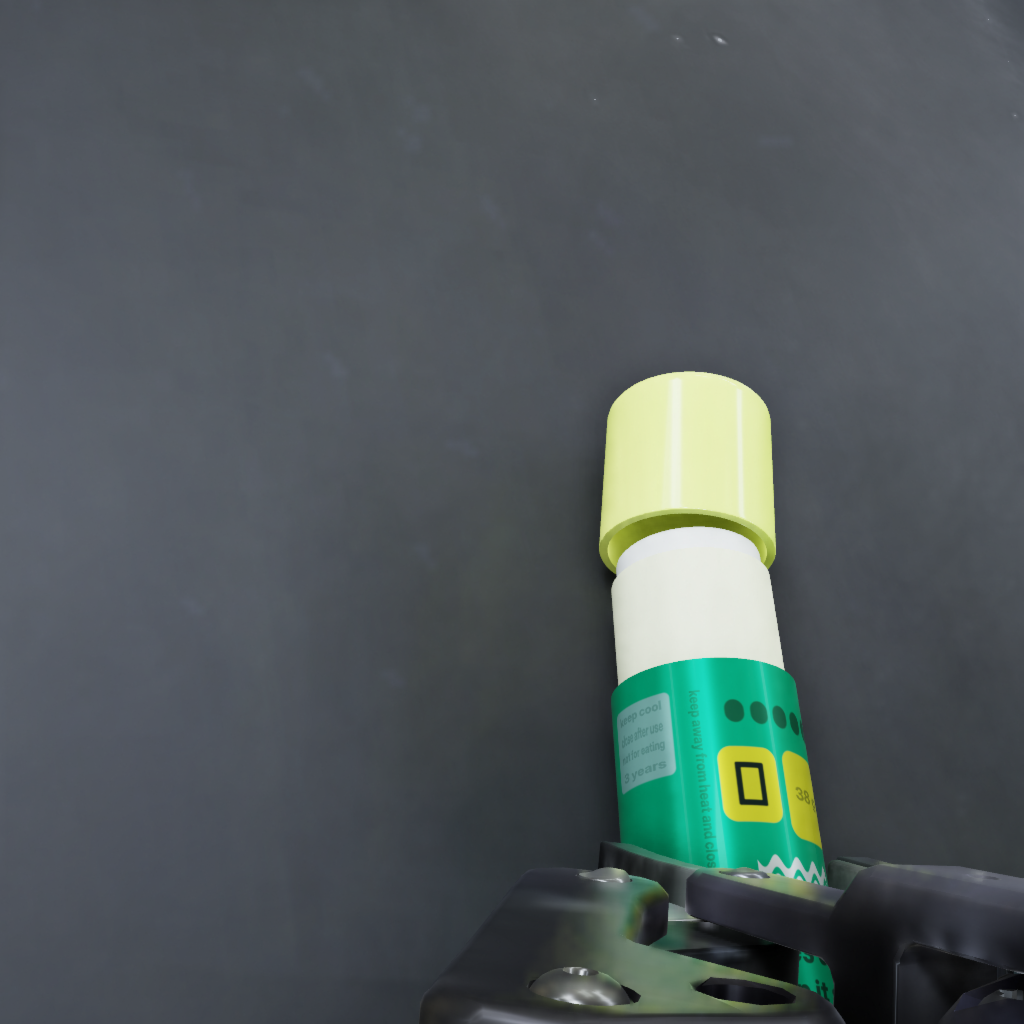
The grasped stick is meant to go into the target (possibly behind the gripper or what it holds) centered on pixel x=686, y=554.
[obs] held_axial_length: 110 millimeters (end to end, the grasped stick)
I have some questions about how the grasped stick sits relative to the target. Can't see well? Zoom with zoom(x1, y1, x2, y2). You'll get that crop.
zoom(340, 370, 940, 970)
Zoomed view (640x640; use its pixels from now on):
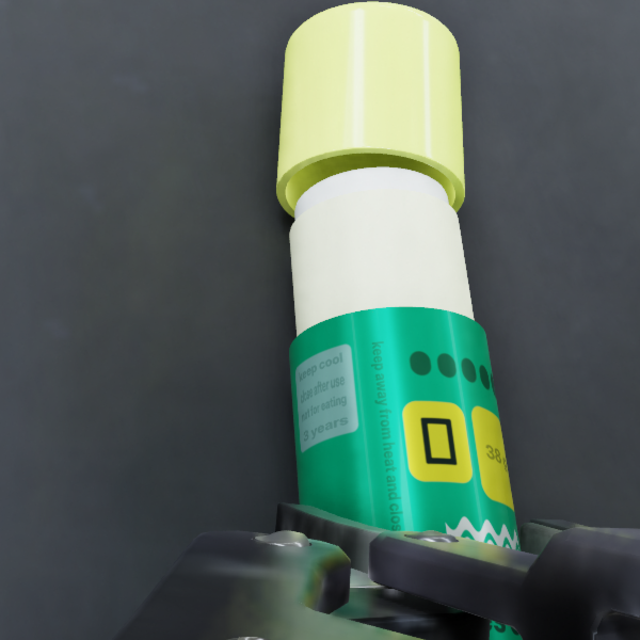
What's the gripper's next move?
Swing the grasped stick's back end 6° to the left, pivoting on its leading end. Shift the grasped stick 0.9 mm away from the viewer. Then guide it straight in.
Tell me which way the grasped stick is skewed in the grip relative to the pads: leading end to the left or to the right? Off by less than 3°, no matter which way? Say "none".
none
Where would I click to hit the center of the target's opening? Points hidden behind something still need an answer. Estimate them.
(369, 196)
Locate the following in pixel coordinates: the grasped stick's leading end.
(370, 204)
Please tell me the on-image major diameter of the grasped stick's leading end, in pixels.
153 px
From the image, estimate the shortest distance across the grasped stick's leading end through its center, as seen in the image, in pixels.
73 px
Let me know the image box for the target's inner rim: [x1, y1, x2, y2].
[285, 153, 455, 234]
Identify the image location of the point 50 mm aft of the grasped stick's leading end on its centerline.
(405, 511)
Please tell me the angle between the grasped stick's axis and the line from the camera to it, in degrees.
61°
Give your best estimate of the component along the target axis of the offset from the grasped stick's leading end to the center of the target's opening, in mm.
2.0 mm
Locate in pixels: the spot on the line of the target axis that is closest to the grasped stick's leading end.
(369, 206)
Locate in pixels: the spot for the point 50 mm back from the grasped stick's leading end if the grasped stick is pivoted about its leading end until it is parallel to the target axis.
(366, 512)
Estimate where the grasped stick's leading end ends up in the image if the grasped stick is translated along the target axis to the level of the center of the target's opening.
(370, 193)
